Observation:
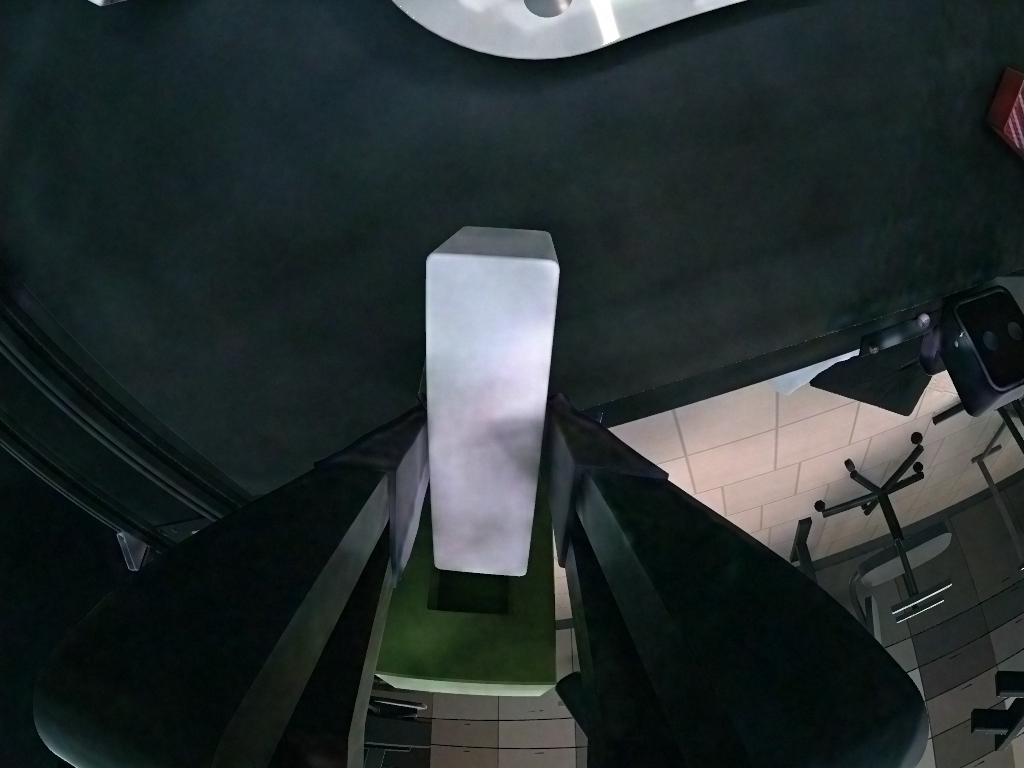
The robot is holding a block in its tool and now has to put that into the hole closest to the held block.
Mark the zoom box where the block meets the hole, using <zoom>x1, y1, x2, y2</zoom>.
<zoom>210, 248, 730, 768</zoom>
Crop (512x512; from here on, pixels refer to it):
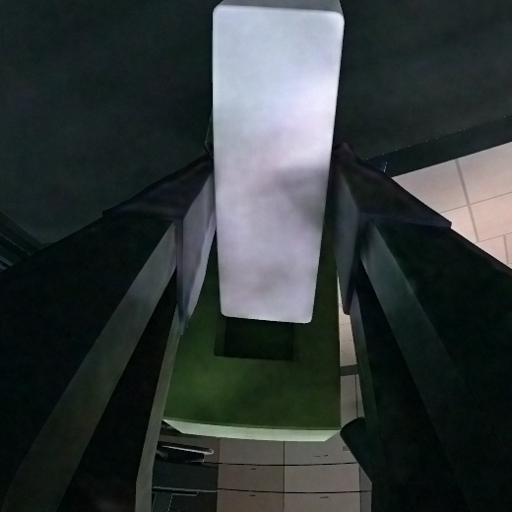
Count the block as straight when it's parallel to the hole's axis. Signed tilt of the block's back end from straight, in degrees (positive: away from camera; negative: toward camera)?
+21°
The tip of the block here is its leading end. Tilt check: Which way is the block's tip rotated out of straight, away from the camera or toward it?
The tip is rotated 21° toward the camera.
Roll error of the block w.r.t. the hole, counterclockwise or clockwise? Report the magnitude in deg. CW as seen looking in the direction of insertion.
3° clockwise
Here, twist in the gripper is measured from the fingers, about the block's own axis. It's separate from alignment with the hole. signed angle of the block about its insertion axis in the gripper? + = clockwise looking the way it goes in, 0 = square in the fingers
+4°
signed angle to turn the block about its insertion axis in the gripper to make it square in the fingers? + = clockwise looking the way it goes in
-4°
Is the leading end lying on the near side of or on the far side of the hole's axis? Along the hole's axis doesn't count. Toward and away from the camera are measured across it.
Far side
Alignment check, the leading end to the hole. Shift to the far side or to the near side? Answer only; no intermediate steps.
Near side
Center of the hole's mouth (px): [259, 292]
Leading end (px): [272, 268]
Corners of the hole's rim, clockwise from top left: [226, 231], [300, 235], [299, 361], [213, 355]
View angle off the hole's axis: 23°
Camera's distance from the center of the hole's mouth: 12.6 cm
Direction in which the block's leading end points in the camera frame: [-0.06, 0.90, 0.43]
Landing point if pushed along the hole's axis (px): [271, 281]
